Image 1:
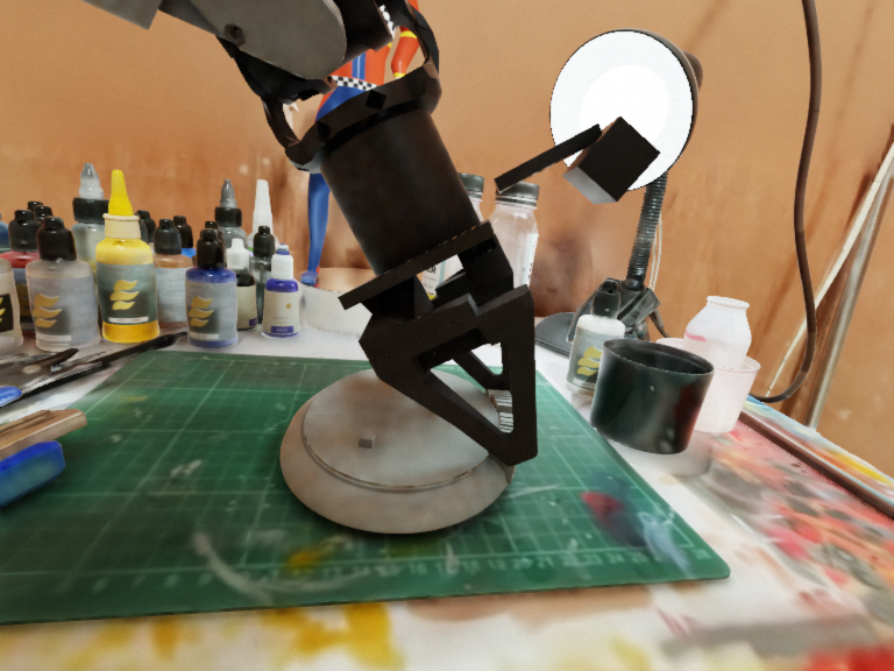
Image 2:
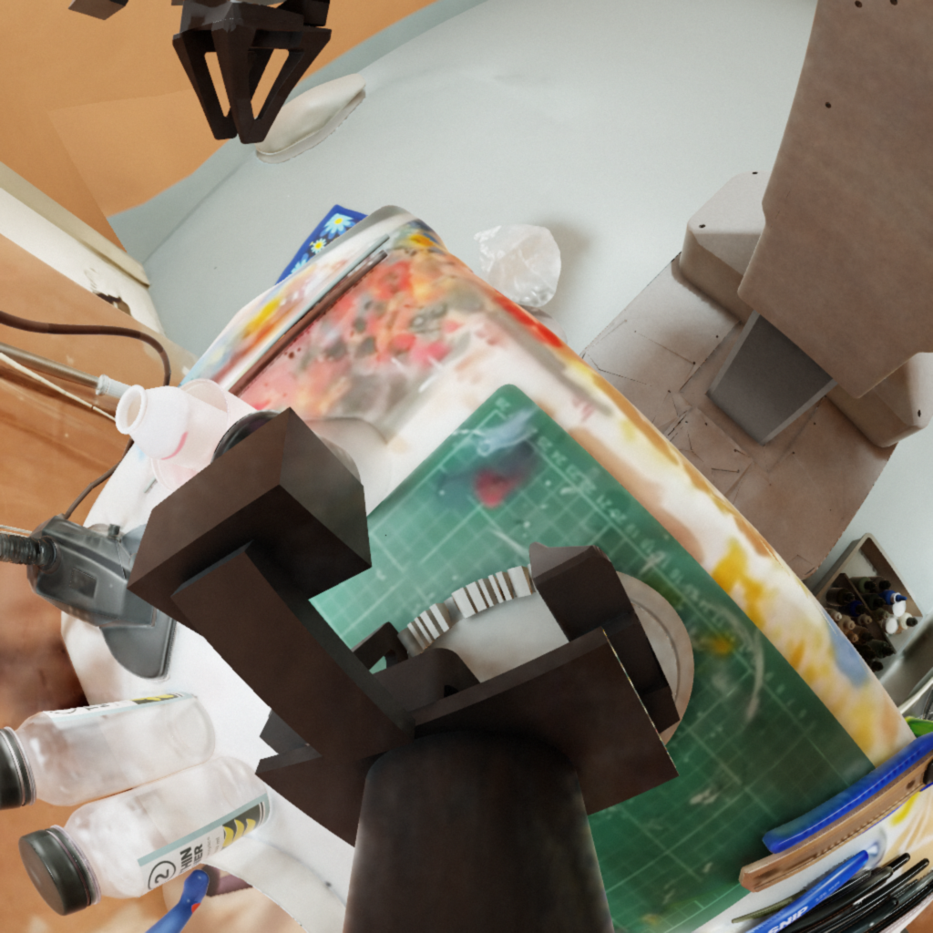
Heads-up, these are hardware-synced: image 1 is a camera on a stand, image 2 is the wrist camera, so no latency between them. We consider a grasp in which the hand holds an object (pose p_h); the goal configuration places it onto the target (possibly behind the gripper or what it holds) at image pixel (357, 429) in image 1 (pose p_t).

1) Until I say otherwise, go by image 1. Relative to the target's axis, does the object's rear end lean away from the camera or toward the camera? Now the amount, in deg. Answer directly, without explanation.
away, 1°
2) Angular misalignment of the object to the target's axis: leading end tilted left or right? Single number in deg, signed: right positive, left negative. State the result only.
0
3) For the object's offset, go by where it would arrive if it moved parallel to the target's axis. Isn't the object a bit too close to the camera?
Yes
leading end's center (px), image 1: (404, 433)
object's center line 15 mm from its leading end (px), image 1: (407, 408)
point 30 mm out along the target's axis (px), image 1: (360, 379)
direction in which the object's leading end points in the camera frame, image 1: [-0.12, 0.95, 0.27]
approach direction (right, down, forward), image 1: [-0.12, 0.95, 0.29]
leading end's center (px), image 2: (531, 701)
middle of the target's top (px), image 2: (550, 750)
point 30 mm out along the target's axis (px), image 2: (544, 774)
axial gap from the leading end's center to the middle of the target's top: 4.1 mm
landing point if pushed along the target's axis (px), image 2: (532, 699)
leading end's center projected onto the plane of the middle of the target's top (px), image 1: (404, 440)
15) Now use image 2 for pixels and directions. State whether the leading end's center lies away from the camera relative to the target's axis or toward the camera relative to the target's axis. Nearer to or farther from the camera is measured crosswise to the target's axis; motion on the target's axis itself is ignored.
toward
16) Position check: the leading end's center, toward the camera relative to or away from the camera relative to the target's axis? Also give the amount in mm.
toward, 22.7 mm
